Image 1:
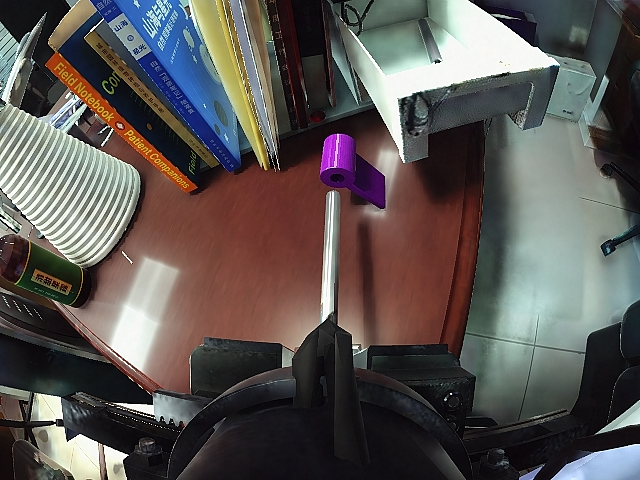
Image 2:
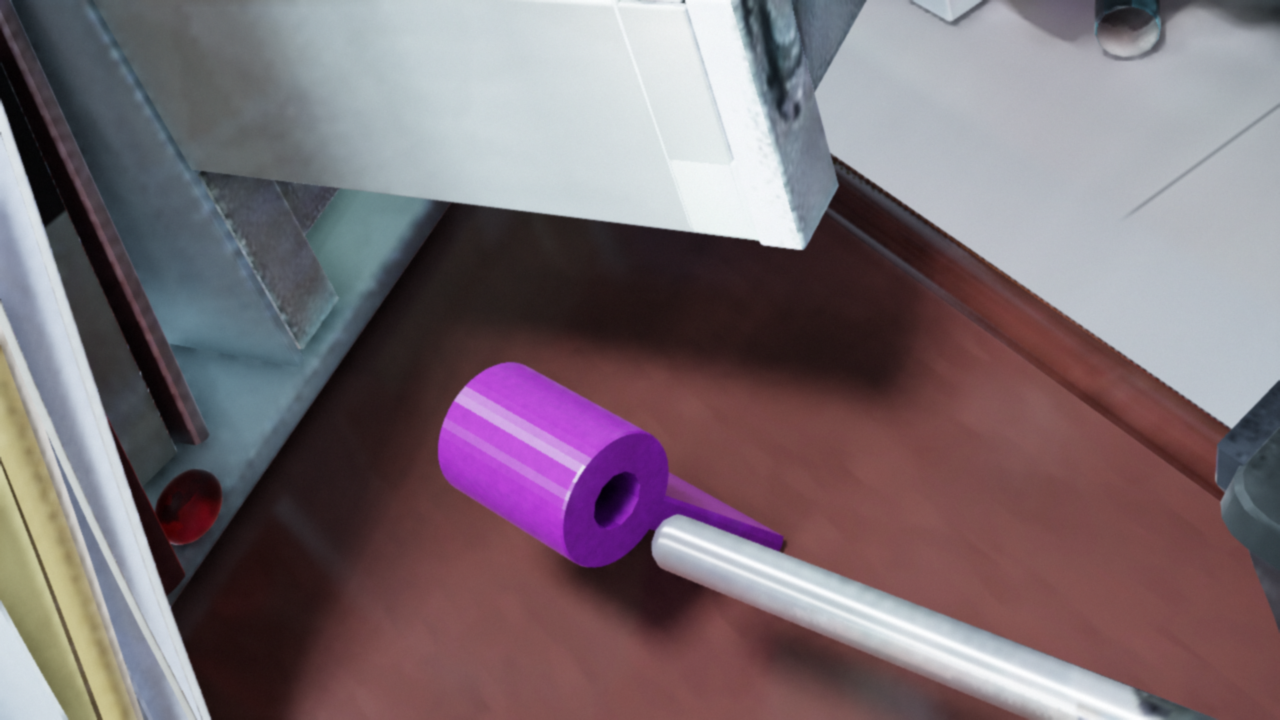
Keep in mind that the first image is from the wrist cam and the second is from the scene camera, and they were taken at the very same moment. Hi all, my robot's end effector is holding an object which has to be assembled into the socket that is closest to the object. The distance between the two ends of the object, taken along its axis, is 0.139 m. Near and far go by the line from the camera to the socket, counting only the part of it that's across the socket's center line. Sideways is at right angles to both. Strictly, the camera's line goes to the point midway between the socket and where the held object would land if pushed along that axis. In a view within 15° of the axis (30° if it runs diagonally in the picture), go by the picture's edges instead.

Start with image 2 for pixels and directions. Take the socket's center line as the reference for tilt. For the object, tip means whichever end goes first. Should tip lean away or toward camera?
toward

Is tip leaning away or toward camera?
away

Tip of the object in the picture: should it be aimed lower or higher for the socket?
higher

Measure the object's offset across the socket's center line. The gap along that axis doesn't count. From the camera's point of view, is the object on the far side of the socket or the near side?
The near side

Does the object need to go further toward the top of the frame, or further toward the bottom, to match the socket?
Further toward the top

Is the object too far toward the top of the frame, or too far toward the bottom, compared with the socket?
Too far toward the bottom

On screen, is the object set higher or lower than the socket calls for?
lower
